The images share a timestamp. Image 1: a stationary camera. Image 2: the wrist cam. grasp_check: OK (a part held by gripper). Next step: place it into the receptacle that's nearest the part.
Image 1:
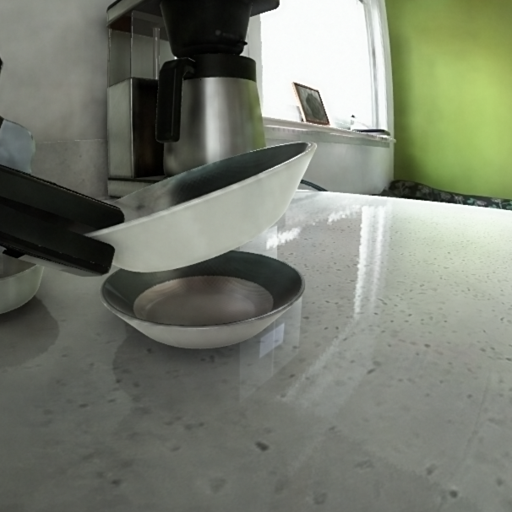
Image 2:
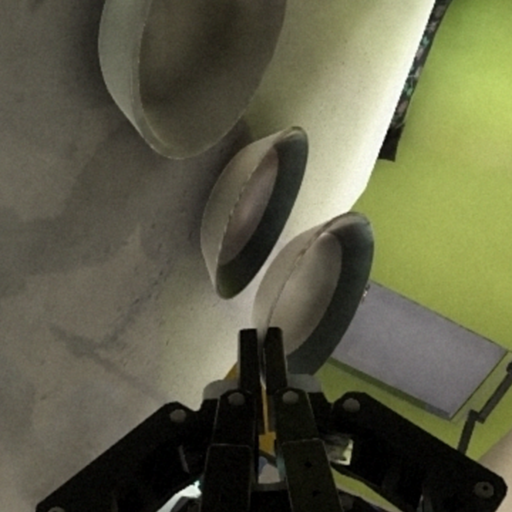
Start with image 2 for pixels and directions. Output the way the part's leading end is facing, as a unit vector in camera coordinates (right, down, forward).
[-0.81, -0.39, 0.43]
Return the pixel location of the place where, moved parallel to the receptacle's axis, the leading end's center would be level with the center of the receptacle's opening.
(240, 265)
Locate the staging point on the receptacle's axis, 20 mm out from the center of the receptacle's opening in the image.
(303, 231)
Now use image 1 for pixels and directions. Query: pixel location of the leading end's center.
(204, 236)
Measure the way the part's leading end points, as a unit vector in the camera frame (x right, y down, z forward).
[0.32, 0.92, 0.23]
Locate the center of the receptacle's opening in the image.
(202, 278)
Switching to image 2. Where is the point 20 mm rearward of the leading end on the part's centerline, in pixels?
(324, 307)
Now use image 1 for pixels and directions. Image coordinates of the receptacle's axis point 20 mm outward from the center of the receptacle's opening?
(200, 234)
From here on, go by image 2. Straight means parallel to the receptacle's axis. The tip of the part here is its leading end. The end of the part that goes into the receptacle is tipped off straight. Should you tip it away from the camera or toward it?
toward
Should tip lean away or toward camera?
toward
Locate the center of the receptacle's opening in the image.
(266, 214)
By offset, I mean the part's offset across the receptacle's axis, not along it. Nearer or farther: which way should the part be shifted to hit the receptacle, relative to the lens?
Farther
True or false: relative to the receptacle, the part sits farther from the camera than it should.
False
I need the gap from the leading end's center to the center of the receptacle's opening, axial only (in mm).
25.9 mm
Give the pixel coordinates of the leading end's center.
(288, 289)
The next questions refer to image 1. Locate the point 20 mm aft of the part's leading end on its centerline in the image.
(184, 181)
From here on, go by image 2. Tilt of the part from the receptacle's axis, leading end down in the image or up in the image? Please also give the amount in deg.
Down, 1 degree
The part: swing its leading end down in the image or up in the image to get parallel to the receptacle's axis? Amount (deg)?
Up, 1 degree
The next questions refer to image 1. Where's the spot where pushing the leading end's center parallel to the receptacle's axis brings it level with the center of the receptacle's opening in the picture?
(206, 304)
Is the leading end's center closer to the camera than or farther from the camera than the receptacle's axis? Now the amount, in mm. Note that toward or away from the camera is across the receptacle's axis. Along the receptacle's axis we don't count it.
Closer, 27.3 mm
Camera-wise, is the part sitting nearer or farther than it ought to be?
nearer
